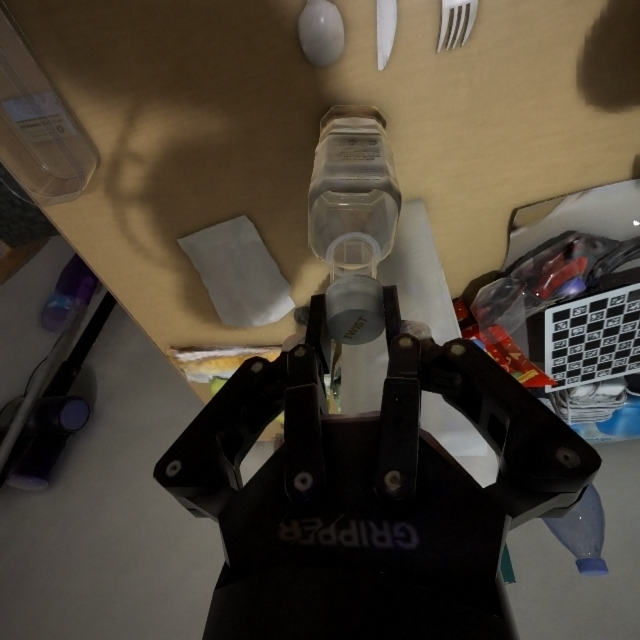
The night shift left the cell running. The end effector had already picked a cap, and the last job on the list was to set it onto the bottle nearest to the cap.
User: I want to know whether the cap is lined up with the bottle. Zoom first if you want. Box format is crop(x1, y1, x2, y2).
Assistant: crop(300, 230, 420, 350)
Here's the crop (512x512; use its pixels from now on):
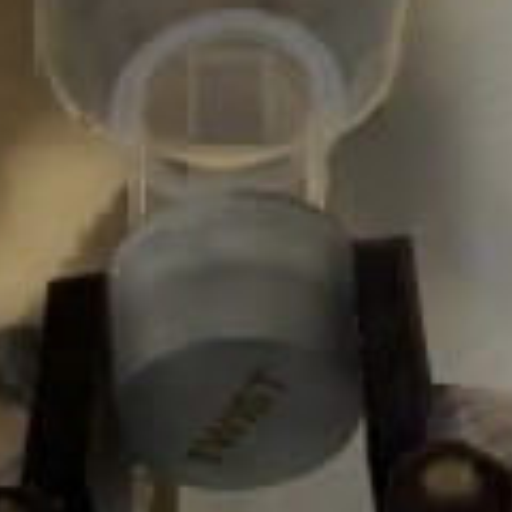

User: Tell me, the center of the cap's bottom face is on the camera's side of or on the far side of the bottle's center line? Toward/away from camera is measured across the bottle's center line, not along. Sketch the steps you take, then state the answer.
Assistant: Leading end at (231, 283), bottle at (227, 209)
Gap along the axis ≈ 11.6 mm
Pushed straight on, it lands at (231, 223)
Its miss has a component of 14.3 px away from the camera
Scale that way ≈ 6.05 px/mm
Offset = 14.3 / 6.05 = 2.4 mm
So: Far side

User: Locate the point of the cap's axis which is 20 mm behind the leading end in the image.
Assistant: (236, 408)

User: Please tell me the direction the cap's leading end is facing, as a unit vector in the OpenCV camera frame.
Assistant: [0.03, -0.77, 0.64]

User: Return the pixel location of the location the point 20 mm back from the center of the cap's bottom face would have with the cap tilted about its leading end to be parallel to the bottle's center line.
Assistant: (232, 399)
